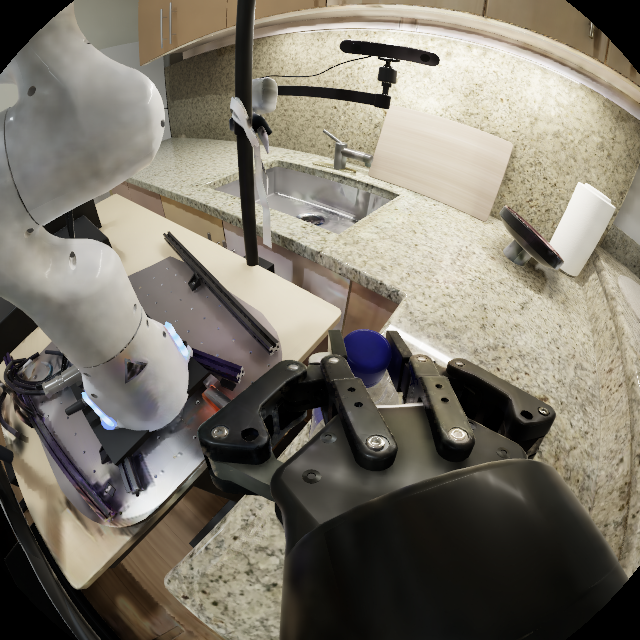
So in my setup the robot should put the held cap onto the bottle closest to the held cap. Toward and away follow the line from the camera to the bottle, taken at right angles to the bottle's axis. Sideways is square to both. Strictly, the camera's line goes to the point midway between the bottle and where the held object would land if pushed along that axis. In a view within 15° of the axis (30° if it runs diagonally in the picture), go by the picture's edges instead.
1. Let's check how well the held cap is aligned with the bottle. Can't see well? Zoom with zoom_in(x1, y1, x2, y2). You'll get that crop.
zoom_in(320, 310, 430, 420)
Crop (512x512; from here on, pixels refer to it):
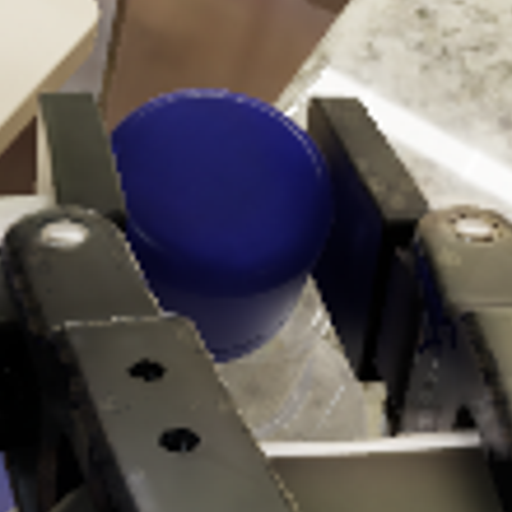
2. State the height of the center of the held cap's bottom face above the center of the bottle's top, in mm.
3
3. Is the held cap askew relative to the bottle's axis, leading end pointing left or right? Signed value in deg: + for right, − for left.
0
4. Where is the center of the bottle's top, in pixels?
x=247, y=283
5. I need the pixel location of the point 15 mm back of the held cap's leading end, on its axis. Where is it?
x=210, y=207
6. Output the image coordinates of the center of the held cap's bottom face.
x=191, y=267
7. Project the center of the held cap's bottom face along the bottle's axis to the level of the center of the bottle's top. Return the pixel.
x=187, y=280
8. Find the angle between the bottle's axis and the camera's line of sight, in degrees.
34
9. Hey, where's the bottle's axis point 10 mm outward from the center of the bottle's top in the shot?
x=263, y=243
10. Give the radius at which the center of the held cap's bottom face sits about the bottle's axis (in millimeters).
8
